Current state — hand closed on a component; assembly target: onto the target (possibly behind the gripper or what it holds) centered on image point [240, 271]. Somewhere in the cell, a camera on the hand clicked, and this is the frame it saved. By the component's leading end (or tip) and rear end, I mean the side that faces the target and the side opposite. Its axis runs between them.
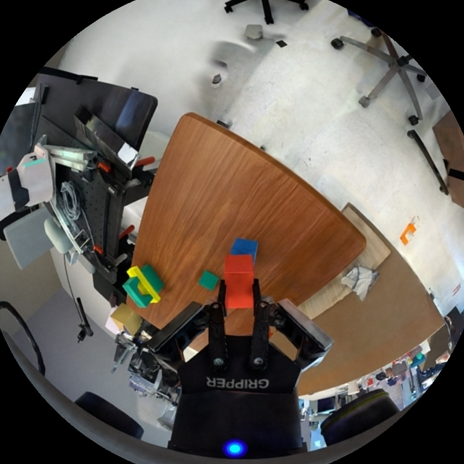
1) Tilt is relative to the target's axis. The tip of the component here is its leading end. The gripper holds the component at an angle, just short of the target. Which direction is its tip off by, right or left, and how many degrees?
Left, 13 degrees
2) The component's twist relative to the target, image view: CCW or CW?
CCW
